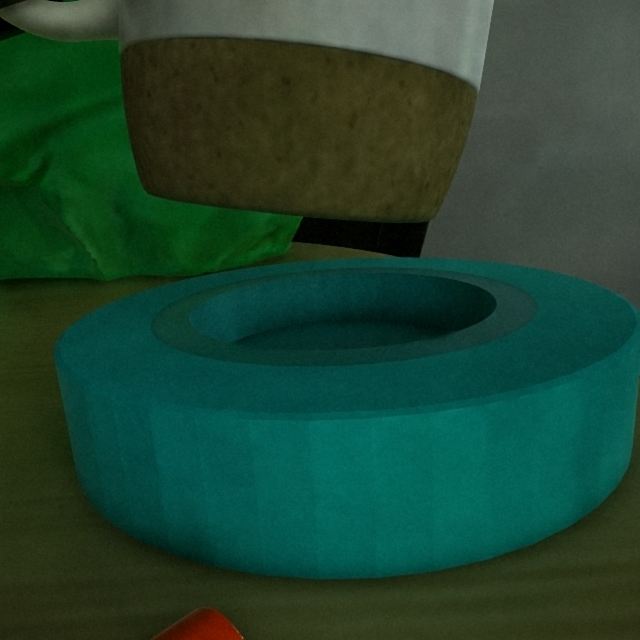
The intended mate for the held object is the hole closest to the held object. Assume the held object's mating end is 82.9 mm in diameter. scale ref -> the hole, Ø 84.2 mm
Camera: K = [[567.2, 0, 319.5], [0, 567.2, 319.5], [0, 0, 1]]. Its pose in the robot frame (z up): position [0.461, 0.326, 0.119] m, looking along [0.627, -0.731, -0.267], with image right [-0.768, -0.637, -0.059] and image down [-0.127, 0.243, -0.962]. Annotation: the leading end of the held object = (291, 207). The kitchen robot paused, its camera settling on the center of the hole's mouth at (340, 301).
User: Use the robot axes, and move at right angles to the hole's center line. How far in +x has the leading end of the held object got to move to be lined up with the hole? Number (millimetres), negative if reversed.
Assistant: -6
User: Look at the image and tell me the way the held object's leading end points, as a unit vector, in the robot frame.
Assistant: [0.10, 0.12, -0.99]
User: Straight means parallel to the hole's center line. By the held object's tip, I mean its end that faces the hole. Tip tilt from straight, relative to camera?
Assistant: 2° toward the camera.
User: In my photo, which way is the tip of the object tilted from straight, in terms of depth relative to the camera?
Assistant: Toward the camera
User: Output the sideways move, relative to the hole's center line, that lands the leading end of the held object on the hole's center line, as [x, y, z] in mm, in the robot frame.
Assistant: [-6.4, -10.8, 0.0]
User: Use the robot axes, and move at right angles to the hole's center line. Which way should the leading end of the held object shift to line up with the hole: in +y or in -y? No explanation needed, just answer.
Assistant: -y
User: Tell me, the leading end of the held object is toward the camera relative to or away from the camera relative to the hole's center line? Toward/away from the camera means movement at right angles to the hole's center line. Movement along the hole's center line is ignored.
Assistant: Toward
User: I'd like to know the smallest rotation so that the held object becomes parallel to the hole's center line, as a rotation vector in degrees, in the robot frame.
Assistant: [-7, 6, 0]
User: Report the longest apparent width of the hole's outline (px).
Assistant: 307 px
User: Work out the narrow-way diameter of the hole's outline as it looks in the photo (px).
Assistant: 76 px
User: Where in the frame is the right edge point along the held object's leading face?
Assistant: (431, 220)
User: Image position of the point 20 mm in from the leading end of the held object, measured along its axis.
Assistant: (298, 127)
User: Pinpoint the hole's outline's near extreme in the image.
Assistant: (350, 348)
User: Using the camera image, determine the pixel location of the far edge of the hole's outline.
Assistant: (334, 273)
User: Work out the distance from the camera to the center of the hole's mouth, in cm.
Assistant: 16.1 cm
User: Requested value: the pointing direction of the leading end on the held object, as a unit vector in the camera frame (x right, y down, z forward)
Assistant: [-0.10, 0.97, 0.24]
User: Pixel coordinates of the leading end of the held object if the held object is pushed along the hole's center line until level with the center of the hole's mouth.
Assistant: (298, 308)
